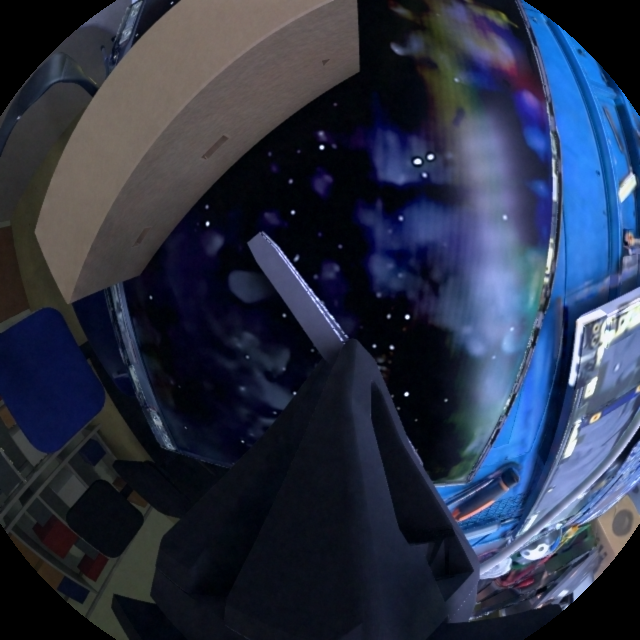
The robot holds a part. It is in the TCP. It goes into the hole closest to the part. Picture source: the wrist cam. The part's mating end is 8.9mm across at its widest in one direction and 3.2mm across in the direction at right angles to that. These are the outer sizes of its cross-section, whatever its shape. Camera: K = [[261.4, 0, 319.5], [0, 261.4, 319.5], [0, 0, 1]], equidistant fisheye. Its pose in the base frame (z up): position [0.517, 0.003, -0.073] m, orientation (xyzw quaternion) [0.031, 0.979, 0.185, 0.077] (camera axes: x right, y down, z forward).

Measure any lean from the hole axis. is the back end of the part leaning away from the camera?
yes
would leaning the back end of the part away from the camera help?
no
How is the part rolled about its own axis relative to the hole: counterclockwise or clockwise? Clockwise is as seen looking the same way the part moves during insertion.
Counterclockwise
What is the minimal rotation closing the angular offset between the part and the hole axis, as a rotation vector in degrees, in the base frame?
[3, 2, 3]
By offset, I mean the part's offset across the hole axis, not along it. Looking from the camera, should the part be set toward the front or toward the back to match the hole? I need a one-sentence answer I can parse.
It should be set toward the front.
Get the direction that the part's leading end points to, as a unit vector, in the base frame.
[0.49, -0.87, 0.06]
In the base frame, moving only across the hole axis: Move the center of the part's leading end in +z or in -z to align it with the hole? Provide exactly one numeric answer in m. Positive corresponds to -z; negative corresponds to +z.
-0.0019
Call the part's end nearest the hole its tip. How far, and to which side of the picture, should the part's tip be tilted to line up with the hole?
2° to the left
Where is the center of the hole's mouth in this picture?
[215, 147]
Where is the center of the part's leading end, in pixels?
[254, 237]
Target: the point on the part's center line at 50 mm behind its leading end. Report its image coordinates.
[347, 363]
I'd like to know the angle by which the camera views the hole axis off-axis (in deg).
59 degrees
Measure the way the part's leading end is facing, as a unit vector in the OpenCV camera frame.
[-0.56, -0.77, -0.29]
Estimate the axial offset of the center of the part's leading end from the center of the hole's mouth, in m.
0.0300 m
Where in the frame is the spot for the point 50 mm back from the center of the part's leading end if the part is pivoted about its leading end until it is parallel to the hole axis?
[354, 365]
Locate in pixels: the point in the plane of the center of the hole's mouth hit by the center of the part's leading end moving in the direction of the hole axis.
[200, 166]
